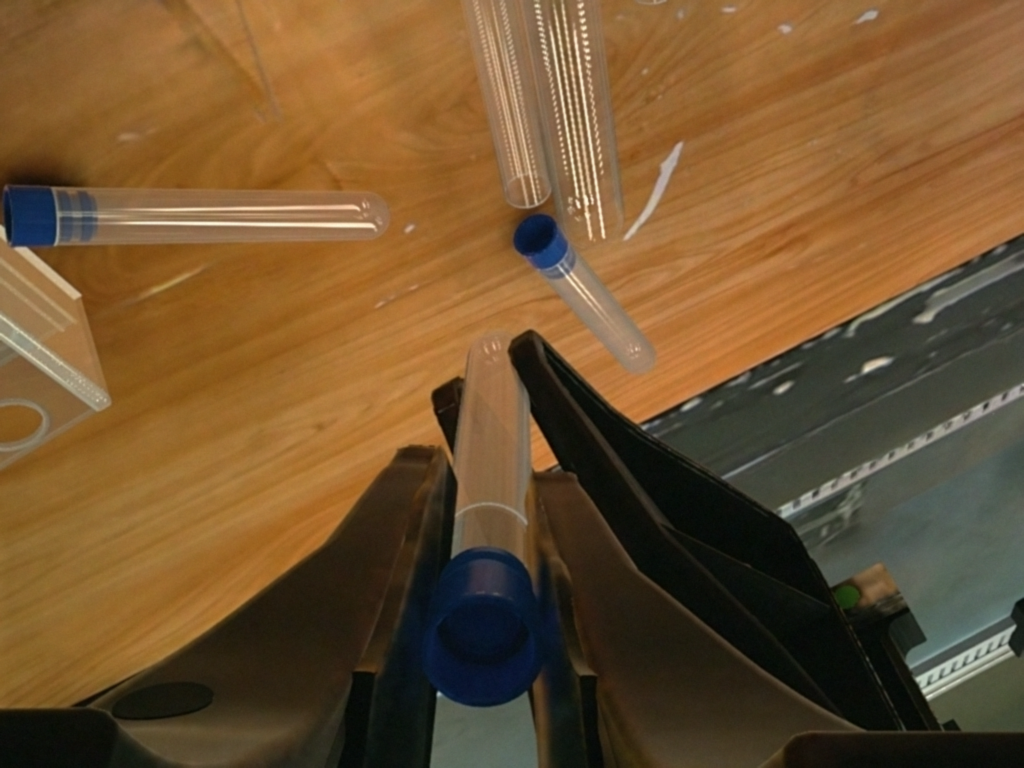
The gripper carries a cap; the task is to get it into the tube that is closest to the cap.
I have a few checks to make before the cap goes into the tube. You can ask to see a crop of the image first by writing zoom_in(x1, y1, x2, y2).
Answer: zoom_in(320, 390, 680, 750)
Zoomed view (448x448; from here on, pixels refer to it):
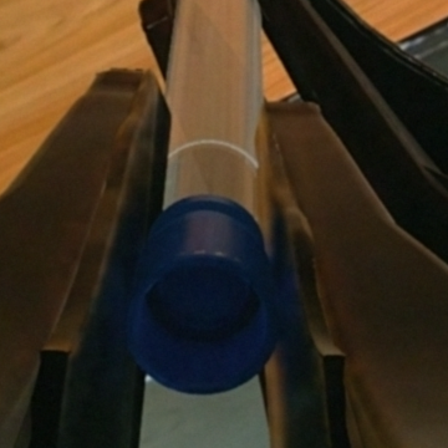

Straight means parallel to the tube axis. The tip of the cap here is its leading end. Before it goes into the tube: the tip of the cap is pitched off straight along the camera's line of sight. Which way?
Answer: Away from the lens

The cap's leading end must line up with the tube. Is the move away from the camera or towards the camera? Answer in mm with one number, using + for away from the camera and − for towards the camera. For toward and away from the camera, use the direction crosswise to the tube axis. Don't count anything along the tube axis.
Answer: 1.6

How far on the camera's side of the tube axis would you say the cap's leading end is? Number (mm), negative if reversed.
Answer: 1.6

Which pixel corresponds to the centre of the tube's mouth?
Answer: x=208, y=192

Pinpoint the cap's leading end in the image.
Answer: x=206, y=242

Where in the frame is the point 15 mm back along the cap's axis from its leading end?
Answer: x=202, y=317

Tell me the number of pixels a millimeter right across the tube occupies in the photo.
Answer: 9.7

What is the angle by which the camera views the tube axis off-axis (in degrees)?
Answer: 29 degrees

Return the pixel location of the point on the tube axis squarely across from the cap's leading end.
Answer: x=205, y=257

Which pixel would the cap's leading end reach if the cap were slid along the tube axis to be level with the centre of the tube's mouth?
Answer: x=209, y=178
